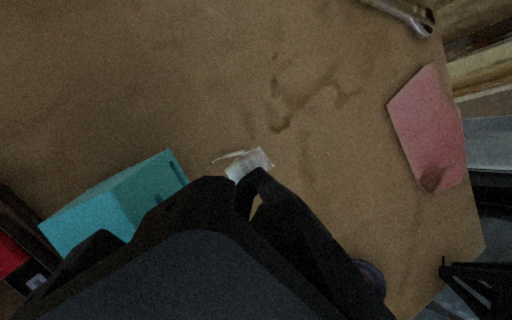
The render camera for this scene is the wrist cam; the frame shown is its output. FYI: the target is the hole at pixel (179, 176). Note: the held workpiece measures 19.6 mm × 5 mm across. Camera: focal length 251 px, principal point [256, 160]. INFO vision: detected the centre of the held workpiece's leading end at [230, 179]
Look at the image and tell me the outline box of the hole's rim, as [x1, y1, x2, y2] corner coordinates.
[168, 160, 189, 193]
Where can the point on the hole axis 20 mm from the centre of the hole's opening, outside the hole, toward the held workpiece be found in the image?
[207, 163]
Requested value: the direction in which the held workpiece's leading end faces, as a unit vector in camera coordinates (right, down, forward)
[-0.85, 0.52, 0.01]
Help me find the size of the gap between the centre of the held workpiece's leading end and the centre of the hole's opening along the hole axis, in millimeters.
30.2
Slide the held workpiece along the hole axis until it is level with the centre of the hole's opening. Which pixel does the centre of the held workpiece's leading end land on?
[185, 201]
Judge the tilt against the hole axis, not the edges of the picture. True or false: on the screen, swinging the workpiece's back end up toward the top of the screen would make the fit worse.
True
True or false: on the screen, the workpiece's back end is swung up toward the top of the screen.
True
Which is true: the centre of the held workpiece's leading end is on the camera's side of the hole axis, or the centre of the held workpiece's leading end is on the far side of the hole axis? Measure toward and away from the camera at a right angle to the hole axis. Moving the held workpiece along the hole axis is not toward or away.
Camera's side
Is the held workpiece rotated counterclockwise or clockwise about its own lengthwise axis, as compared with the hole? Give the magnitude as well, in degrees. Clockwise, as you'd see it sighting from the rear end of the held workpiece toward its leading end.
3.4° counterclockwise
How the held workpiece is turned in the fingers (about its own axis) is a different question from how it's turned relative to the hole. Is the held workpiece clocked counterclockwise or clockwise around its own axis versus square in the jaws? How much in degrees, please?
6.9° clockwise
